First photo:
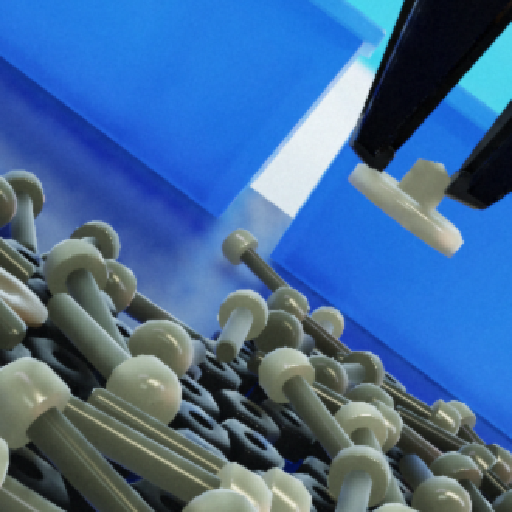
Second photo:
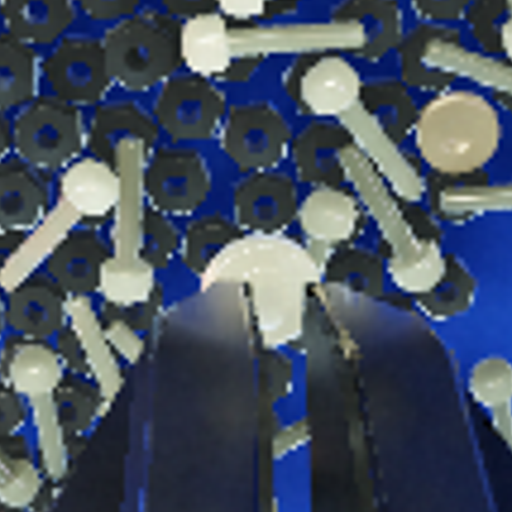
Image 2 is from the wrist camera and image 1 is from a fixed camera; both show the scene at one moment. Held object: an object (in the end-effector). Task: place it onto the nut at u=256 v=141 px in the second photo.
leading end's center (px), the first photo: [399, 217]
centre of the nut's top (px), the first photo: [205, 452]
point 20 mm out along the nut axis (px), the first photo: [344, 276]
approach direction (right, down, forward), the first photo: [-0.56, 0.76, 0.33]
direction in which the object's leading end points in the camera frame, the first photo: [-0.57, 0.75, 0.34]
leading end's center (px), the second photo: [261, 288]
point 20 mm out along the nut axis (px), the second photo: [270, 211]
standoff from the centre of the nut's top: 26 mm
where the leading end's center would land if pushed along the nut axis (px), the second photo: [245, 183]
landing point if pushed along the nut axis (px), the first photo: [220, 444]

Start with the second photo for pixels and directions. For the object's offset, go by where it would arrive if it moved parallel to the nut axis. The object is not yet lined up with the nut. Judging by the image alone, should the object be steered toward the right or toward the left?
Toward the right

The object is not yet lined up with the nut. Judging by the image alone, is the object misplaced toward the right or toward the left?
Toward the left

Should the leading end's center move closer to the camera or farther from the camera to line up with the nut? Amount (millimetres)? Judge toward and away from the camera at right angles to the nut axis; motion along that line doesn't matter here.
closer, 5 mm

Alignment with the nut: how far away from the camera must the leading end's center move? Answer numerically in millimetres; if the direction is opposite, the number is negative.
-5

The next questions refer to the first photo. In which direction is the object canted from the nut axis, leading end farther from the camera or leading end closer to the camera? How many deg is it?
farther, 1 degree
